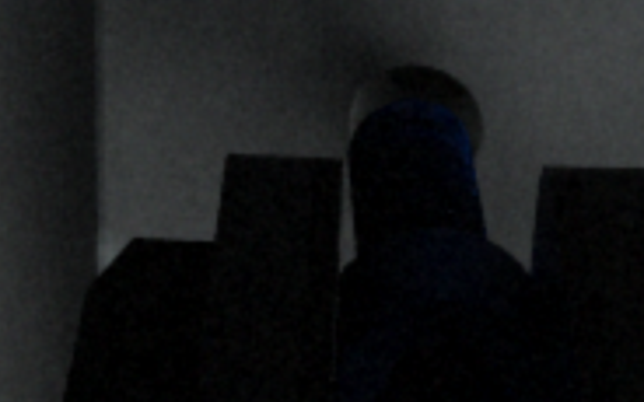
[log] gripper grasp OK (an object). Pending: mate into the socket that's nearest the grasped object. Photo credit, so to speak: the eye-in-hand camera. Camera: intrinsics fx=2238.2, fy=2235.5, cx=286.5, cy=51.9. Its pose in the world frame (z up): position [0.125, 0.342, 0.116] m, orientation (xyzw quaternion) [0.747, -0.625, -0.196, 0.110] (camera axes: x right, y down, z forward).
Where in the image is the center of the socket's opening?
(415,126)

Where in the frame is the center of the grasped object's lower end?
(409,151)

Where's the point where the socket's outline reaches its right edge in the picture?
(479,141)

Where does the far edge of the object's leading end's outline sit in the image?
(396,204)

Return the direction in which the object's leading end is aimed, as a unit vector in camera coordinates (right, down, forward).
[-0.02, -0.45, 0.89]

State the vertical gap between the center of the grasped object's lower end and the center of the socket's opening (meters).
0.005 m

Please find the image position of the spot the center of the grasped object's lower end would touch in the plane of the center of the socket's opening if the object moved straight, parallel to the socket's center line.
(416,121)

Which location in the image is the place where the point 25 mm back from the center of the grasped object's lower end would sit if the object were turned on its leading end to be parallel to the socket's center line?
(362,348)

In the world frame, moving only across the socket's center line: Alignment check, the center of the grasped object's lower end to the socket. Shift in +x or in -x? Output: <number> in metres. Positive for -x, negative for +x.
0.000

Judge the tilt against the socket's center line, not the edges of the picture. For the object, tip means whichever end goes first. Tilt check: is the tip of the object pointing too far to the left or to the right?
left

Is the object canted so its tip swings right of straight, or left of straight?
Left

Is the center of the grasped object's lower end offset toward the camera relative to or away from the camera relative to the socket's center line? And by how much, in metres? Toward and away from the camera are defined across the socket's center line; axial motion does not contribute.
0.000 m

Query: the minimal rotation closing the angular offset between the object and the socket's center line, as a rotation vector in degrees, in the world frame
[-10, 1, 0]

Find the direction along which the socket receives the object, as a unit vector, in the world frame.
[0.00, 0.00, -1.00]
